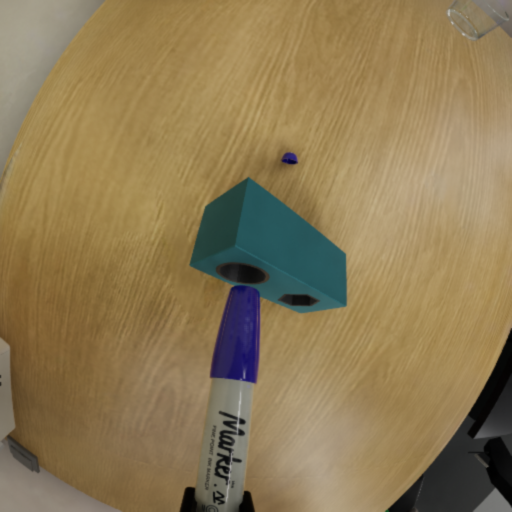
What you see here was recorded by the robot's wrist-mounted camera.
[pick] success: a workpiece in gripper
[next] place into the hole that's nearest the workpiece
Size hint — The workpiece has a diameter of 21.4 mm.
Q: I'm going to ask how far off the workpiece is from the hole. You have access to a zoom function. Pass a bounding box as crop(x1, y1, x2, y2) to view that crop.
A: crop(160, 230, 390, 460)
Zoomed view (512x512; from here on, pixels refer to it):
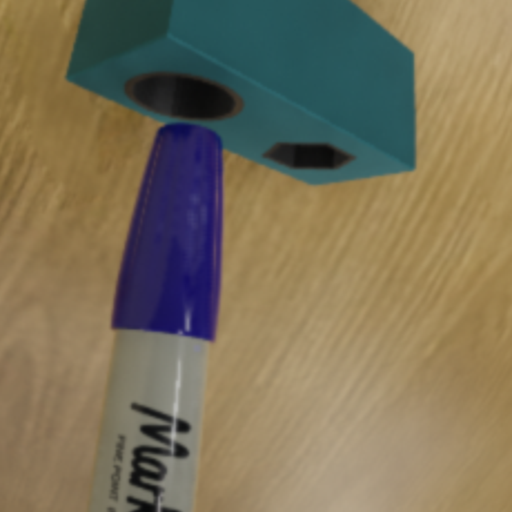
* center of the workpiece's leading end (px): (188,138)
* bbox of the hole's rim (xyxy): [132, 75, 235, 118]
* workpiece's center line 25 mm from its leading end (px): (174,245)
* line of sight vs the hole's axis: 68 deg
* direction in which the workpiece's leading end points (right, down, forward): [0.10, -0.83, 0.55]
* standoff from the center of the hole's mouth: 12 mm
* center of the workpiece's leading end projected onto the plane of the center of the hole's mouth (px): (195,91)
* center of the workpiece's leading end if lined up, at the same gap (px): (176,144)

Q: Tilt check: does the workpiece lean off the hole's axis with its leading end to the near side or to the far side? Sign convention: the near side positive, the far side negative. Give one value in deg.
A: -7

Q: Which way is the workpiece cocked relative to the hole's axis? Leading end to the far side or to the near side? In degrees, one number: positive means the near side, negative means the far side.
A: -7

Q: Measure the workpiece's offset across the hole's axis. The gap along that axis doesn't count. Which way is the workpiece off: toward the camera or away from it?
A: Toward the camera, 6 mm.

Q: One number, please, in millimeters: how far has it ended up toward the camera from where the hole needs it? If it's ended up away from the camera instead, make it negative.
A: +6 mm
